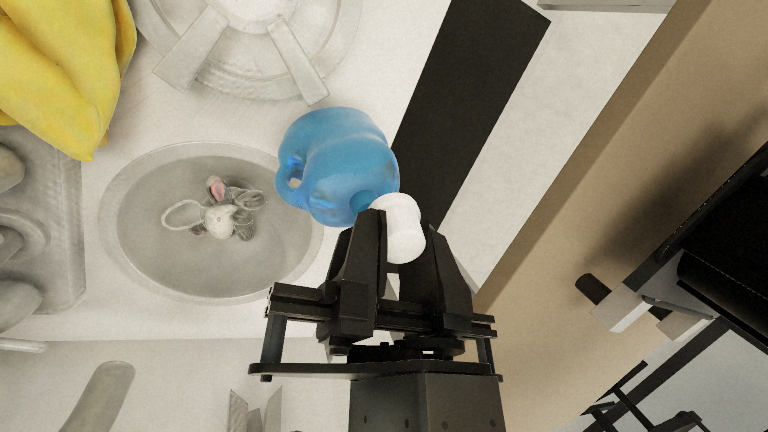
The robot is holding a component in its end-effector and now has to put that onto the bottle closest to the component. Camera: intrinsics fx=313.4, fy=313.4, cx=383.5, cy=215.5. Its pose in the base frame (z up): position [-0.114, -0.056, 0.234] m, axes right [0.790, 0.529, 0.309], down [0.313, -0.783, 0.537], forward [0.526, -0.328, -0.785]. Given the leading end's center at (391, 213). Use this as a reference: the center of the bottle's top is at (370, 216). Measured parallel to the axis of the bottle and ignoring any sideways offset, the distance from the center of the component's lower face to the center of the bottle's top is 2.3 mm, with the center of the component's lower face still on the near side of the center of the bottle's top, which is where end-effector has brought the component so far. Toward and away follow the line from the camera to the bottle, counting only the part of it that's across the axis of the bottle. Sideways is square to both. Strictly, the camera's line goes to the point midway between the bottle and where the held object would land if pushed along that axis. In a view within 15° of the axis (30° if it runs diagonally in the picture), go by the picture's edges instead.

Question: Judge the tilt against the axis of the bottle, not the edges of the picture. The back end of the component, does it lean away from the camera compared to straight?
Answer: Yes
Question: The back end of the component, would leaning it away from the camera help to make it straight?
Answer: No
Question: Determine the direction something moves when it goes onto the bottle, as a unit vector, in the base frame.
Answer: [0.00, 0.00, -1.00]
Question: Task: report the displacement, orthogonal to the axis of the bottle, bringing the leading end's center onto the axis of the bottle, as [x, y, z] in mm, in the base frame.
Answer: [-7.9, -6.1, 0.0]
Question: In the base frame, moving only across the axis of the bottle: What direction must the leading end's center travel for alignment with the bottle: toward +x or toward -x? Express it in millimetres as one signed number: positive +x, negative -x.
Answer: -7.9
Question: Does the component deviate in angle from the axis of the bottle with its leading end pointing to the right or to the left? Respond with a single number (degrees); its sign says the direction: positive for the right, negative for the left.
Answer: 9
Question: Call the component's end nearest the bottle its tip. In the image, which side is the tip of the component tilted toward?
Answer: Right
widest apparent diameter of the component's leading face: 53 px
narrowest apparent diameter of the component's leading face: 40 px
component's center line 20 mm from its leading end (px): (401, 243)
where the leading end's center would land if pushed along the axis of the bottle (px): (390, 211)
